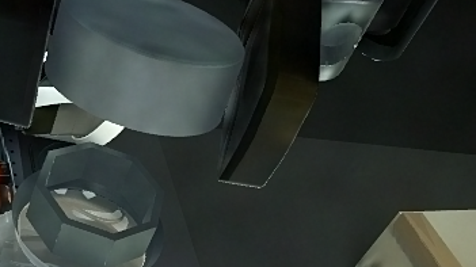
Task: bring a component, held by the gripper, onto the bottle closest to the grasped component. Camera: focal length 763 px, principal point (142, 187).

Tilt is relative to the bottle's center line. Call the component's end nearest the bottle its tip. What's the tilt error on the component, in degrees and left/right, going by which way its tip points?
3° right
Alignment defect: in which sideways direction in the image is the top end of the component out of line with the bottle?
Left
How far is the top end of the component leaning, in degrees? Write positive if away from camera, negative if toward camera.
+11°
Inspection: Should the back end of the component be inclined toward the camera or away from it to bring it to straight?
The back end should be inclined 11° toward the camera.
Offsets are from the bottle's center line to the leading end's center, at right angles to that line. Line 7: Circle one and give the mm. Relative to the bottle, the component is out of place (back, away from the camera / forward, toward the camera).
Back, away from the camera, 1.8 mm
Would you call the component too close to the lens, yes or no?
No
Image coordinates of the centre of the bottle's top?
(102, 188)
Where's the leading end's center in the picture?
(134, 89)
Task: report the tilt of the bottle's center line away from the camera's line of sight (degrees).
47
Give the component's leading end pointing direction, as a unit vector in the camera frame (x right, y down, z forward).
[-0.29, 0.81, 0.51]
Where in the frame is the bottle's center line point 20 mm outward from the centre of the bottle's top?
(138, 96)
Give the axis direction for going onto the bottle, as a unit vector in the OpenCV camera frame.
[-0.30, 0.68, 0.66]
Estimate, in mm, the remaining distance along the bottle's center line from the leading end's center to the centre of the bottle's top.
19.7 mm
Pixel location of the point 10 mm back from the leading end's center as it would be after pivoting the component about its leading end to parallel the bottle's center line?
(155, 35)
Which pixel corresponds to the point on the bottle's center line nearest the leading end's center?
(137, 97)
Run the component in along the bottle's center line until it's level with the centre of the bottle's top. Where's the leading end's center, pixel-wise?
(99, 179)
